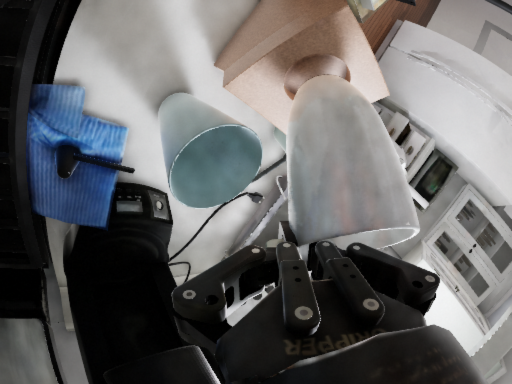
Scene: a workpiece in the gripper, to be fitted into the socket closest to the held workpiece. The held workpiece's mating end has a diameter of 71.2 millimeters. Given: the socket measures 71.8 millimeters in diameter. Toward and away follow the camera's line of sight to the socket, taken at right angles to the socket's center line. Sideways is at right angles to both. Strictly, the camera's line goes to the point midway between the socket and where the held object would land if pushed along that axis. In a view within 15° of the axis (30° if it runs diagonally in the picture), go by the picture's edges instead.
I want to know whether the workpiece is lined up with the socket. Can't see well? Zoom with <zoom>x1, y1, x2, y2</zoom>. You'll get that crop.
<zoom>190, 0, 470, 280</zoom>
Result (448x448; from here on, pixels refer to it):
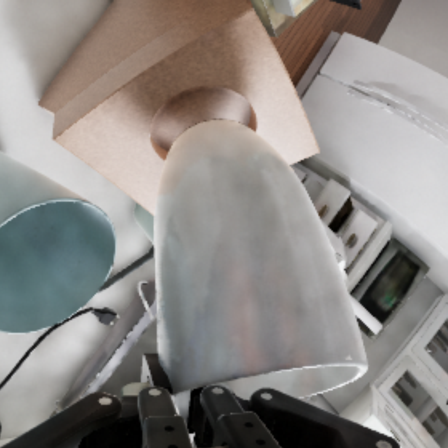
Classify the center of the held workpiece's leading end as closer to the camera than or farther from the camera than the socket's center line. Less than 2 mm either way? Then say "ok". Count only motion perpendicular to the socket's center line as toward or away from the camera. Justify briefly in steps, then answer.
Leading end at (215, 156), socket at (204, 132)
Gap along the axis ≈ 14.9 mm
Pushed straight in, it lands at (210, 141)
Its miss has a component of 10.8 px farther from the camera
Scale that way ≈ 1.13 px/mm
Offset = 10.8 / 1.13 = 9.6 mm
Final answer: Farther
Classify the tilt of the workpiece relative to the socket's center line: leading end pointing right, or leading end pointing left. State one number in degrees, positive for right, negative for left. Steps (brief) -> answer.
Leading end at (215, 156)
50 mm back along its center line: (232, 216)
If it were straight, that would be at (234, 216)
The difference has a component of 1.8 px left
At about 1.75 px/mm, that's 1.8 / 1.75 = 1.0 mm
Its rear end leans asin(1.0 / 50) = 1° that way, so its leading end points right
Final answer: 1
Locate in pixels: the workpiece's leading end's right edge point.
(260, 144)
